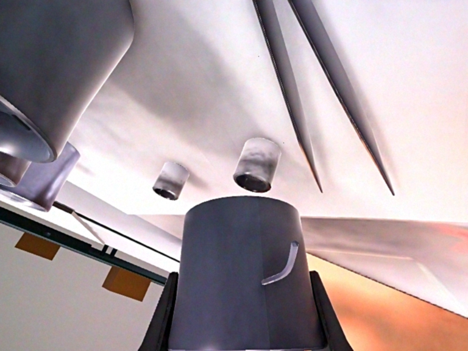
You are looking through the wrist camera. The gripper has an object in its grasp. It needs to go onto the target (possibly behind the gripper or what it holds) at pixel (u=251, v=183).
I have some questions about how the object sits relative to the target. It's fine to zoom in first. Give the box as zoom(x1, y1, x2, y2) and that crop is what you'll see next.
zoom(90, 111, 330, 351)
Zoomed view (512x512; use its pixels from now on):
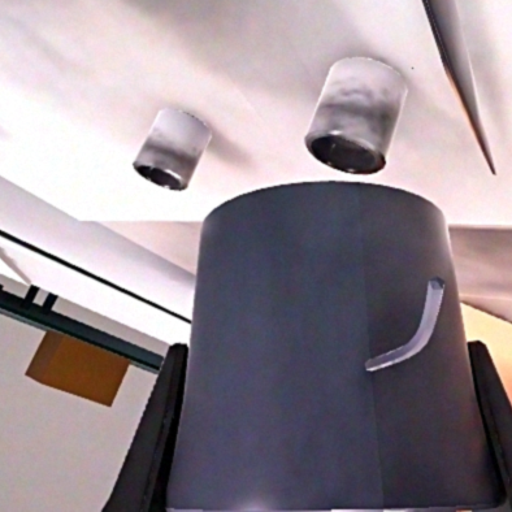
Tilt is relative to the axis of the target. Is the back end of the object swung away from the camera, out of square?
No
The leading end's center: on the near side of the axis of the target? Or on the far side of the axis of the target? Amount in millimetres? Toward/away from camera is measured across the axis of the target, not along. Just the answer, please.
far side, 11 mm
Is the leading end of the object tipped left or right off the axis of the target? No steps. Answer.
left
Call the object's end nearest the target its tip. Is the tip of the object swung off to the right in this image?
No.
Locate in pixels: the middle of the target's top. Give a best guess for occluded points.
(343, 155)
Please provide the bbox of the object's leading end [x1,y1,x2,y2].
[200, 180, 446, 270]
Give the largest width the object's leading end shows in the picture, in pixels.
246 px
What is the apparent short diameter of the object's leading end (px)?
90 px
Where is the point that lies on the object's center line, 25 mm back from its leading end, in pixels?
(327, 355)
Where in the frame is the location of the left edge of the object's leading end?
(200, 230)
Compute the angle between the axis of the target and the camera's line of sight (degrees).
65°
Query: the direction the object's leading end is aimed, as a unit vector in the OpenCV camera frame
[-0.02, -0.87, 0.50]
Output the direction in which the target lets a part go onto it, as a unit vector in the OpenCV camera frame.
[0.32, -0.84, 0.44]
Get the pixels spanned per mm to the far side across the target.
2.1
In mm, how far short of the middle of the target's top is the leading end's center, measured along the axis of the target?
14 mm
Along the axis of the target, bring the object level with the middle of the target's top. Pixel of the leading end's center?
(342, 177)
